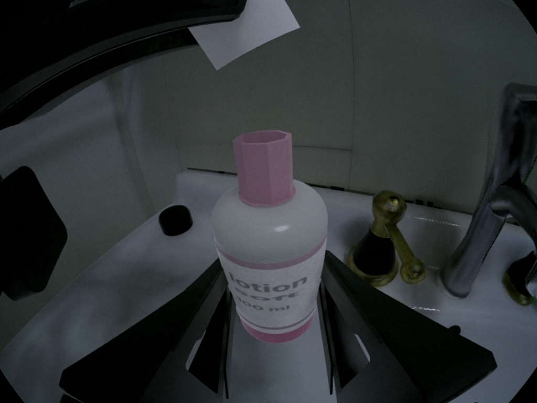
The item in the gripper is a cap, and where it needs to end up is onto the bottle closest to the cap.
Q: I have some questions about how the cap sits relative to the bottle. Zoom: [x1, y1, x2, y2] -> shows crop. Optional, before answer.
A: [150, 0, 370, 220]
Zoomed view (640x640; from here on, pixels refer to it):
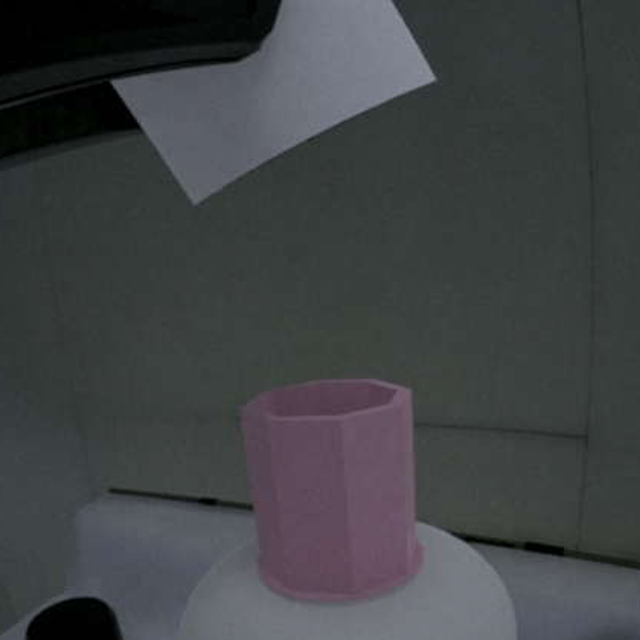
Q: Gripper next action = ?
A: Tilt the cap's top 24.2° to the right and 9.3° away from the viewer, pivoting on its bottom. Shift the cap 0.9 mm to the left and 8.5 mm away from the viewer. Then push it straight on.
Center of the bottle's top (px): (325, 397)
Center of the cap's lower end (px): (312, 137)
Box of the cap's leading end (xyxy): [194, 80, 436, 204]
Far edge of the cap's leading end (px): (305, 142)
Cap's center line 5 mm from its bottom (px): (284, 91)
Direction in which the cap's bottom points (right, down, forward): [0.47, 0.66, 0.58]
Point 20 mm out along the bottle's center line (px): (308, 210)
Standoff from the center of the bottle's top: 26.3 mm
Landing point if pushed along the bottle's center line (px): (336, 417)
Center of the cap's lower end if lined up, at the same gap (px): (303, 152)
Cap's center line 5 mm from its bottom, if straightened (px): (307, 85)
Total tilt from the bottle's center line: 25.8°
